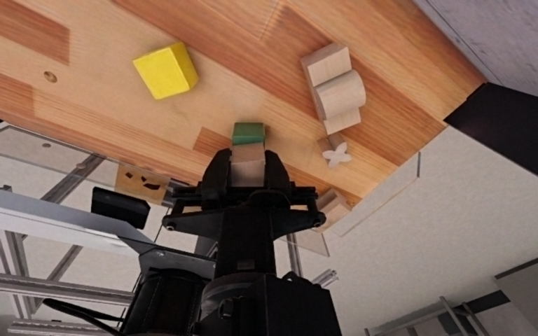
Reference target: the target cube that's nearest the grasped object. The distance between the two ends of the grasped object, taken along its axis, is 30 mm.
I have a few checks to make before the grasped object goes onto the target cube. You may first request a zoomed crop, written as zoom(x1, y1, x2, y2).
zoom(190, 110, 290, 210)
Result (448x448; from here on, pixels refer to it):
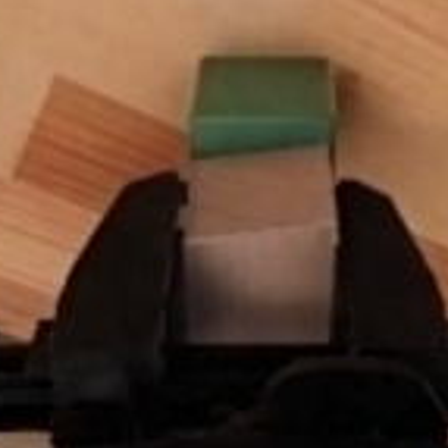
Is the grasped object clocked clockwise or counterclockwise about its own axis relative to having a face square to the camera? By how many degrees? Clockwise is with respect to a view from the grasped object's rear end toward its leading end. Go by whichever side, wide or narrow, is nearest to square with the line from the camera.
9 deg counterclockwise
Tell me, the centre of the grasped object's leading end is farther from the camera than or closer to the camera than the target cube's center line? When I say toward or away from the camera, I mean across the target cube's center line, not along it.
farther
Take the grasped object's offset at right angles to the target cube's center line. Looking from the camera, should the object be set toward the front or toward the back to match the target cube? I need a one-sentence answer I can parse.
It should be set toward the front.
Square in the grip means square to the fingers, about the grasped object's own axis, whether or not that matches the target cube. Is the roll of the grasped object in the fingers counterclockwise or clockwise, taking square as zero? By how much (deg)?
9 deg counterclockwise
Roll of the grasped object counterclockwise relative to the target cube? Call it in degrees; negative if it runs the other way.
7
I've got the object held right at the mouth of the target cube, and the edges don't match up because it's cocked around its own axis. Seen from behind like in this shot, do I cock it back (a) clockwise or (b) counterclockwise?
a
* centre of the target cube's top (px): (263, 180)
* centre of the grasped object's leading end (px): (263, 213)
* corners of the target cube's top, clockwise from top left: (186, 116), (336, 116), (333, 238), (197, 239)
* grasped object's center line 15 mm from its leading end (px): (262, 255)
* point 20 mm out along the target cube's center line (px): (261, 238)
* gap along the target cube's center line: 2.8 mm
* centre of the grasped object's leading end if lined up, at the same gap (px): (263, 188)
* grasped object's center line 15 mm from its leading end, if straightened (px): (261, 258)
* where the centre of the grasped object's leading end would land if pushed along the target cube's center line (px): (263, 206)
